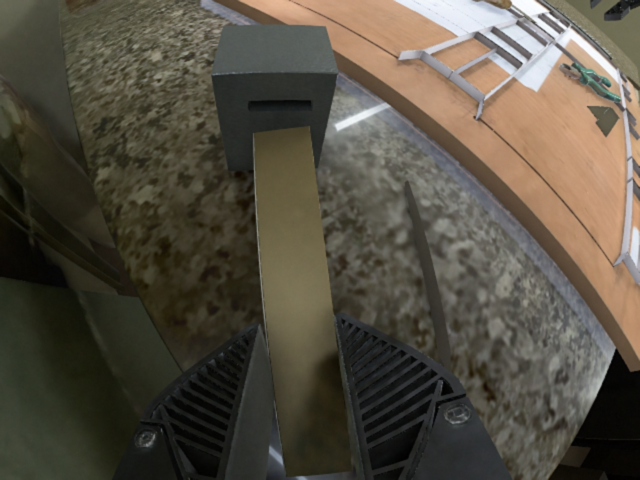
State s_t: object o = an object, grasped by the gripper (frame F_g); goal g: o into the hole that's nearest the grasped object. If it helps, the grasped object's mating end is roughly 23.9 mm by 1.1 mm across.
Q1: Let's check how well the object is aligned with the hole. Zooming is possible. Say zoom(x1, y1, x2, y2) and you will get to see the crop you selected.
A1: zoom(110, 40, 410, 340)
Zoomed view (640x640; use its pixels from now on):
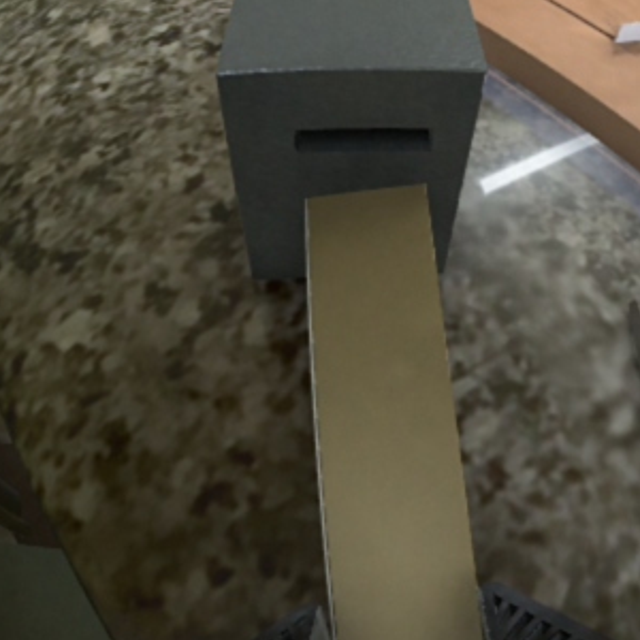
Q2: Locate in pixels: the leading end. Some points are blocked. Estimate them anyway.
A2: [364, 191]
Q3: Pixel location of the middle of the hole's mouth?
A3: [363, 140]
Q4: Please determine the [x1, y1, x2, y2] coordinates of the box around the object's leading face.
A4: [306, 183, 424, 200]
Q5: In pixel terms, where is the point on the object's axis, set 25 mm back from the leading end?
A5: [373, 303]
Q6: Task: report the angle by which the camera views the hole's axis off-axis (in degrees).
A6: 42°
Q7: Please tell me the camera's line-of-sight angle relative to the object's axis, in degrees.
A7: 53°
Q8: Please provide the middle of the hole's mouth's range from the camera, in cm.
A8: 14.1 cm
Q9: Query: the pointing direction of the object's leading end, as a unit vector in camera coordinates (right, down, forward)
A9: [-0.12, -0.96, 0.27]
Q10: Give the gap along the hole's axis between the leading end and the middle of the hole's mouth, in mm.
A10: 15 mm
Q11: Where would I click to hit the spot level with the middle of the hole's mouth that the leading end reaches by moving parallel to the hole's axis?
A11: [362, 141]
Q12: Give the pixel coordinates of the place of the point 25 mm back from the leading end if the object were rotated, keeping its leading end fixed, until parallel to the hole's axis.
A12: [370, 294]
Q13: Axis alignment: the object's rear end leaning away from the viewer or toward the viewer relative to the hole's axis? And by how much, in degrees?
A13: Away, 7°
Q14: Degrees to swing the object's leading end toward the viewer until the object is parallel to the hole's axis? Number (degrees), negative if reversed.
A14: -7
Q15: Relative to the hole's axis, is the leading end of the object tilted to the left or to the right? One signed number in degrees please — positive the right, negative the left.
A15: -1
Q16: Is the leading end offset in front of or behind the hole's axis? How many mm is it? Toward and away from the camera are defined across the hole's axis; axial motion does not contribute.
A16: 0 mm
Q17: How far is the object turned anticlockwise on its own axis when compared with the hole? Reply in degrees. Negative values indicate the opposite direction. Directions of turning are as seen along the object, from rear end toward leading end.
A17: 8
